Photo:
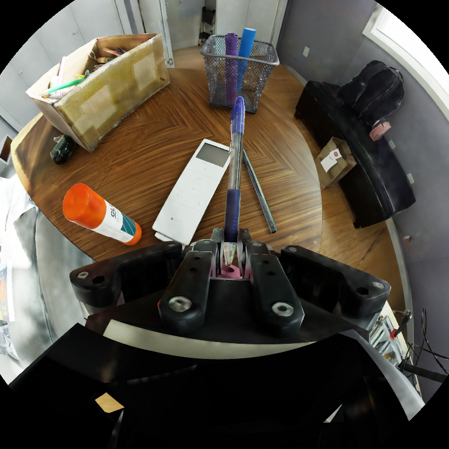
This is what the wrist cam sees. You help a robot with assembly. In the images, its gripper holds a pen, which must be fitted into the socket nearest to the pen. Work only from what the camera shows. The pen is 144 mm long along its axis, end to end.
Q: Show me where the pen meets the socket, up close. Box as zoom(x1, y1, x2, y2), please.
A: zoom(180, 200, 280, 300)
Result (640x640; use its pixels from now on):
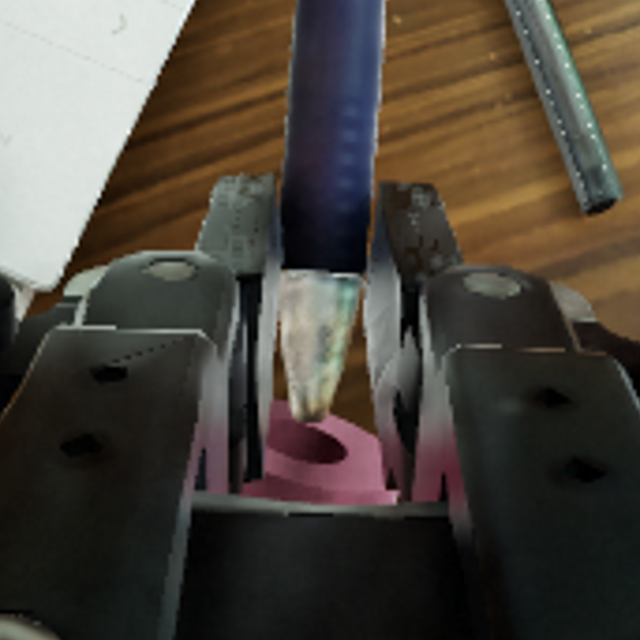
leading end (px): [309, 421]
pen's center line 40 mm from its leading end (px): [333, 90]
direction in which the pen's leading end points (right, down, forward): [-0.07, 1.00, 0.02]
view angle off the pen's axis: 76 degrees
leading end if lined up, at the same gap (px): [309, 412]
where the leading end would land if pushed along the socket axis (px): [299, 450]

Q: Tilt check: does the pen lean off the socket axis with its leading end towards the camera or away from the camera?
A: towards

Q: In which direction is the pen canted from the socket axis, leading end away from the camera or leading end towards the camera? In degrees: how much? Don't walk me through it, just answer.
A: towards, 5 degrees

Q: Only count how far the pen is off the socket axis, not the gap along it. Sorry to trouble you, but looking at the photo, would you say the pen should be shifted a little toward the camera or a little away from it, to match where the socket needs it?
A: away

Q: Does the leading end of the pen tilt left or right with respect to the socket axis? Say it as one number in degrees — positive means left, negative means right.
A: -13

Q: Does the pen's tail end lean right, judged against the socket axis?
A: no
